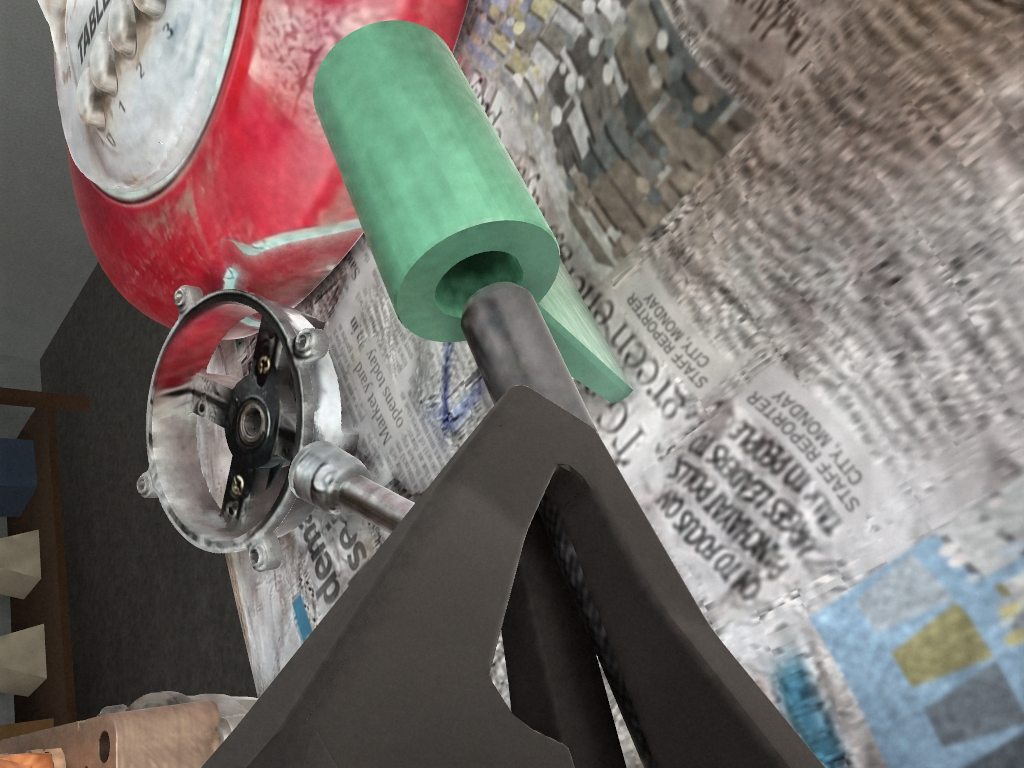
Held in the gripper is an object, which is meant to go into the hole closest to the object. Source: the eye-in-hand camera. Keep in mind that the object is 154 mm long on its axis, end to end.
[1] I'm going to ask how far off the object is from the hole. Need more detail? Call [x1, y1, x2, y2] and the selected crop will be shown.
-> [410, 240, 590, 420]
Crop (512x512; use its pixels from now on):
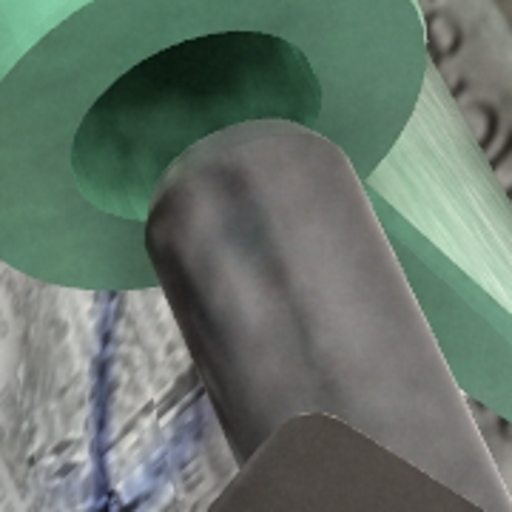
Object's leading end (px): [235, 175]
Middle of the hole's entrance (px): [199, 129]
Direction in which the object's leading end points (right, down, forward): [-0.36, -0.82, 0.45]
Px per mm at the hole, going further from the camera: 10.8
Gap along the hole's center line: 0.24 cm
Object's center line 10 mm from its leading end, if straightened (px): [299, 308]
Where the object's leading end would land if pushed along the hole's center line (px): [220, 144]
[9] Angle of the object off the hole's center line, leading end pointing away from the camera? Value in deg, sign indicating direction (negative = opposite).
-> -3.9
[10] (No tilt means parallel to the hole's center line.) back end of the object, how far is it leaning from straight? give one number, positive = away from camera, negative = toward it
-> +3.9°
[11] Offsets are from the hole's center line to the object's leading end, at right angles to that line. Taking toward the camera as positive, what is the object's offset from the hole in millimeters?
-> -2.1 mm
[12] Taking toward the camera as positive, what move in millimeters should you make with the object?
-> 2.1 mm
